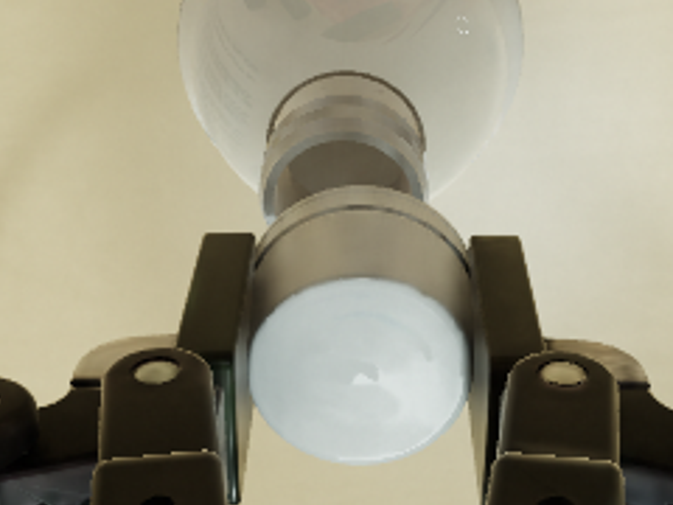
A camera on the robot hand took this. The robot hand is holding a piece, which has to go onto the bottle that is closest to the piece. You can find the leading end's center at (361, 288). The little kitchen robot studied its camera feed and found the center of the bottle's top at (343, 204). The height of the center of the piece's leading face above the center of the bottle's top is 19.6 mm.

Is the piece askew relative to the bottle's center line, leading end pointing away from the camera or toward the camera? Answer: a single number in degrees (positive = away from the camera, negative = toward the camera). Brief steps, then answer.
If it were straight, the piece would be seen about 32° from end-on
It's seen about 29° from end-on
Its rear end leans 32 - 29 = 3° toward the camera, so its leading end points away from the camera
Final answer: 3
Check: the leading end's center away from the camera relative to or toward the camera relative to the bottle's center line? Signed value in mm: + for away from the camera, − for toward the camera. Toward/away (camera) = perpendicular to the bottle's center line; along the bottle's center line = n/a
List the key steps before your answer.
Leading end at (361, 288), bottle at (343, 204)
Gap along the axis ≈ 19.6 mm
Pushed straight on, it lands at (363, 222)
Its miss has a component of 17.4 px away from the camera
Scale that way ≈ 5.64 px/mm
Offset = 17.4 / 5.64 = 3.1 mm
Final answer: 3.1
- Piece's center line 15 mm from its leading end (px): (360, 343)
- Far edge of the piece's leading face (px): (358, 383)
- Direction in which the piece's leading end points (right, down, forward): [0.01, -0.51, 0.86]
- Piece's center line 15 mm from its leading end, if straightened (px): (360, 347)
